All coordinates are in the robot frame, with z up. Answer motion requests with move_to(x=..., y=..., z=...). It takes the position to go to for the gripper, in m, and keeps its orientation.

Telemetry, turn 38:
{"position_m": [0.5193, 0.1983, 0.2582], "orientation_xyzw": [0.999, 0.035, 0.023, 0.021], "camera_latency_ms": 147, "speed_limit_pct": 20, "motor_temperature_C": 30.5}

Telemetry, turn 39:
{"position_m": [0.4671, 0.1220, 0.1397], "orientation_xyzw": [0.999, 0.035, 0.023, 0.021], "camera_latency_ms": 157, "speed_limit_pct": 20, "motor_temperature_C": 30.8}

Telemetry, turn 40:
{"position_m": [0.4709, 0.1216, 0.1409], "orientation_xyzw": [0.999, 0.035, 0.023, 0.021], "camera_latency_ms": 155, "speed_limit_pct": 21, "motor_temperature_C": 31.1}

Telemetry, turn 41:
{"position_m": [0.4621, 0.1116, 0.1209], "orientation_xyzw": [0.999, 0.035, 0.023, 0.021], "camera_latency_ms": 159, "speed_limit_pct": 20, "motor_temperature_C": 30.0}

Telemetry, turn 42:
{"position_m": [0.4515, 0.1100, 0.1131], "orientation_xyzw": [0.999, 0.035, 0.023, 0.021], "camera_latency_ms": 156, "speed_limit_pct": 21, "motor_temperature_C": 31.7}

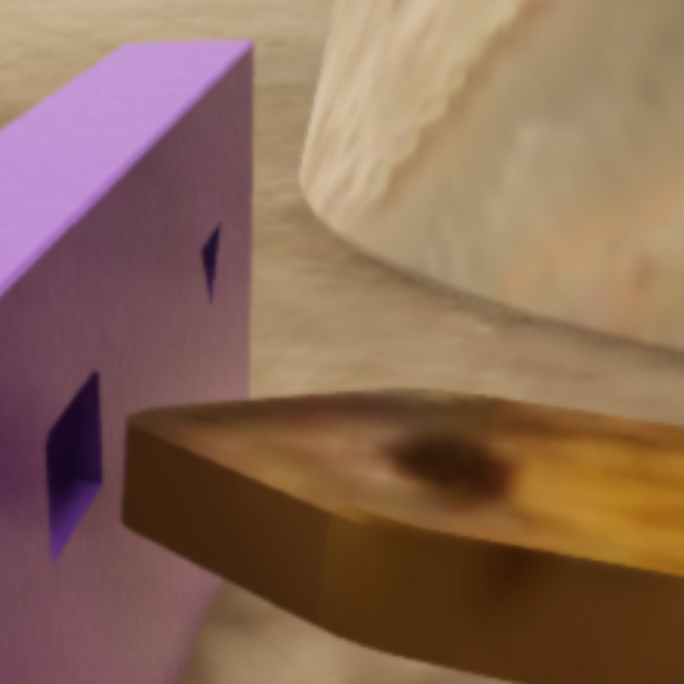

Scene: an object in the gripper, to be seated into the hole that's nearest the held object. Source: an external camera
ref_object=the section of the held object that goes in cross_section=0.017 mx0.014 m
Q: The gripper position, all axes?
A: [0.4515, 0.1100, 0.1131]
